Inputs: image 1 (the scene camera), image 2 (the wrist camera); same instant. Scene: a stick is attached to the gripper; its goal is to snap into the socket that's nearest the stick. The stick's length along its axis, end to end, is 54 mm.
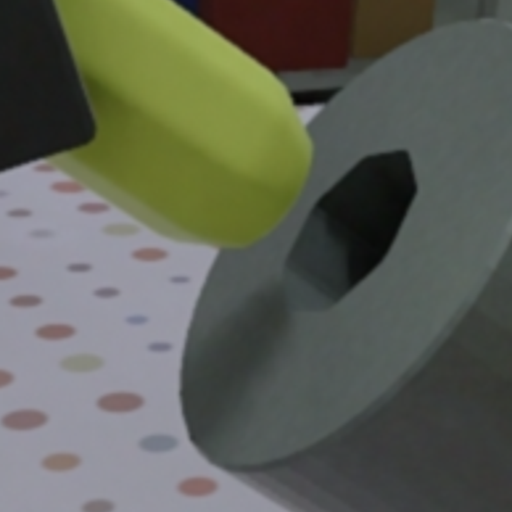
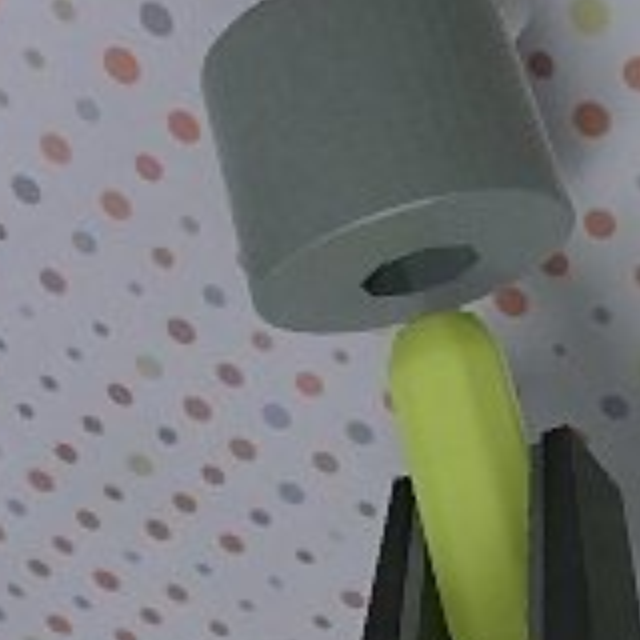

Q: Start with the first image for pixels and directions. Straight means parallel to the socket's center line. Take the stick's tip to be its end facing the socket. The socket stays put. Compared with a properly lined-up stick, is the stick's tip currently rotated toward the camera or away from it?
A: The tip is rotated 4° toward the camera.

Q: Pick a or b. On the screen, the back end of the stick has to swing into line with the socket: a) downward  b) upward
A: b

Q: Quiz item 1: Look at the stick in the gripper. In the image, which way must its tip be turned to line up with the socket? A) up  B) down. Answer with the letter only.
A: B

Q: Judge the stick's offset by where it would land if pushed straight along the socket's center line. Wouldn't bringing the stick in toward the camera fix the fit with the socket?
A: Yes

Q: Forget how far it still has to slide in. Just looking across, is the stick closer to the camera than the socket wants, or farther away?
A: farther away

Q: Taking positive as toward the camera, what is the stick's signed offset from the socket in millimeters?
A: -1.1 mm

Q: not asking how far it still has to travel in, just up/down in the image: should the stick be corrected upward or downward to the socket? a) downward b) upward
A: b

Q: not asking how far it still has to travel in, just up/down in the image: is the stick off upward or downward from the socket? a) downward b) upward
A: a
